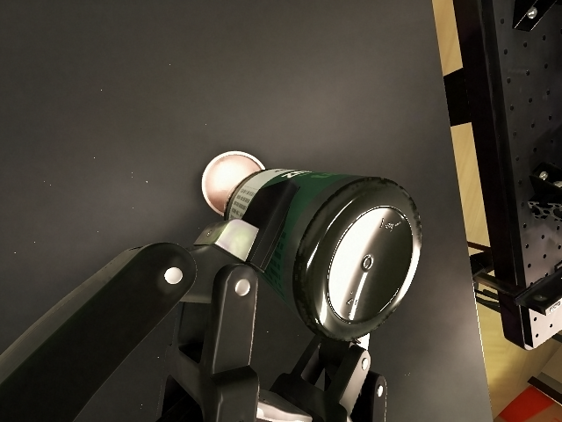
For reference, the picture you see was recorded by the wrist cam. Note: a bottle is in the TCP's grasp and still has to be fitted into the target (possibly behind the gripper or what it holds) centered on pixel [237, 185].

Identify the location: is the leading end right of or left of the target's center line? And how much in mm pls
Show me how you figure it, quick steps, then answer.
Leading end at (253, 208), target at (237, 185)
Gap along the axis ≈ 8.9 mm
Pushed straight in, it lands at (252, 207)
Its miss has a component of 14.9 px right
Scale that way ≈ 1.25 px/mm
Offset = 14.9 / 1.25 = 11.9 mm
Answer: Right, 11.9 mm

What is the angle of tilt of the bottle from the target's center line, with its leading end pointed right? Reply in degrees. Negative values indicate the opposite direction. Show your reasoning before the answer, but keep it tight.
Leading end at (253, 208)
50 mm back along its center line: (286, 223)
If it were straight, that would be at (266, 219)
The difference has a component of 21.2 px right
At about 1.67 px/mm, that's 21.2 / 1.67 = 12.7 mm
Its rear end leans asin(12.7 / 50) = 15° that way, so its leading end points left
Answer: -15

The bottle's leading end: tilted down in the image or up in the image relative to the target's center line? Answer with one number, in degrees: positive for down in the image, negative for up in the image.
-4

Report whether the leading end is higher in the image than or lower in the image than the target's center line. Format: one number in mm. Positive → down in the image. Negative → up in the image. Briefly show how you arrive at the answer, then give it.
Leading end at (253, 208), target at (237, 185)
Gap along the axis ≈ 8.9 mm
Pushed straight in, it lands at (252, 207)
Its miss has a component of 21.7 px down in the image
Scale that way ≈ 1.24 px/mm
Offset = 21.7 / 1.24 = 17.5 mm
Answer: 17.5

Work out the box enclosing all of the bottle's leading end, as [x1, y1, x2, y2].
[223, 177, 280, 237]

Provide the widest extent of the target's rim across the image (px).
63 px

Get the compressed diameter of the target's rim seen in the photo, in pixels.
61 px

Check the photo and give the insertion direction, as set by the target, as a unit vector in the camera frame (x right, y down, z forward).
[-0.25, -0.14, 0.96]
